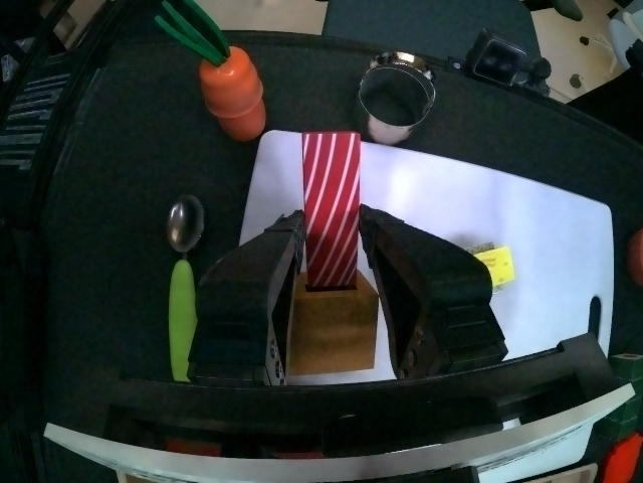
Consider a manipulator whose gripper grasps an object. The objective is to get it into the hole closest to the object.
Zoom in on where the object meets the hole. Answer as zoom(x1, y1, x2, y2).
zoom(200, 80, 450, 330)
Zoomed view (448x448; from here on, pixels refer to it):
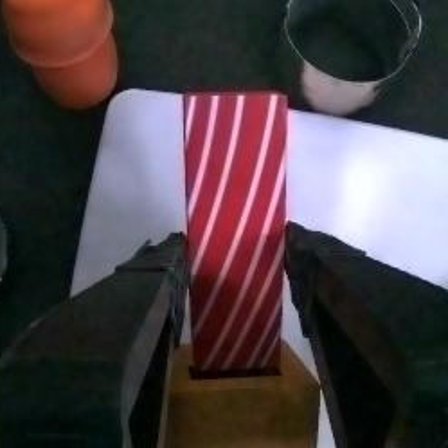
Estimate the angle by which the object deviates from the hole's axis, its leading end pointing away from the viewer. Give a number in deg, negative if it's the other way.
13
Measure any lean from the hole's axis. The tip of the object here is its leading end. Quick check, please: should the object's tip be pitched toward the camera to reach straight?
Yes
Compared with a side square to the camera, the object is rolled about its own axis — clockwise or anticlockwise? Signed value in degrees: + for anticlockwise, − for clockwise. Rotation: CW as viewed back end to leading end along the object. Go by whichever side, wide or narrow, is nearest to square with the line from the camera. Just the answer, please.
8
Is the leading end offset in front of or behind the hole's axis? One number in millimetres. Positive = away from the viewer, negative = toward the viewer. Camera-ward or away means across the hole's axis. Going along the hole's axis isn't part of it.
0.9
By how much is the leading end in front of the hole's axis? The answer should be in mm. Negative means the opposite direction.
-0.9
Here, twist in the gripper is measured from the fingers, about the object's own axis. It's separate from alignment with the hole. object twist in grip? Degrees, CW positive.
-4°
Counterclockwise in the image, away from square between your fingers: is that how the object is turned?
Yes
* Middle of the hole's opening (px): (234, 370)
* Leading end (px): (235, 361)
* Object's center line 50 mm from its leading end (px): (235, 194)
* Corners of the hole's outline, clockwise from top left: (187, 365), (274, 361), (283, 375), (191, 380)
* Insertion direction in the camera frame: [0.01, 0.98, 0.21]
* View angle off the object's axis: 57 deg
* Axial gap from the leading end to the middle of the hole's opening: 2.7 mm
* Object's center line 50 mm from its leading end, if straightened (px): (235, 187)
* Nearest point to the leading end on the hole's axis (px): (234, 362)
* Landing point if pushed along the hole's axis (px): (235, 369)
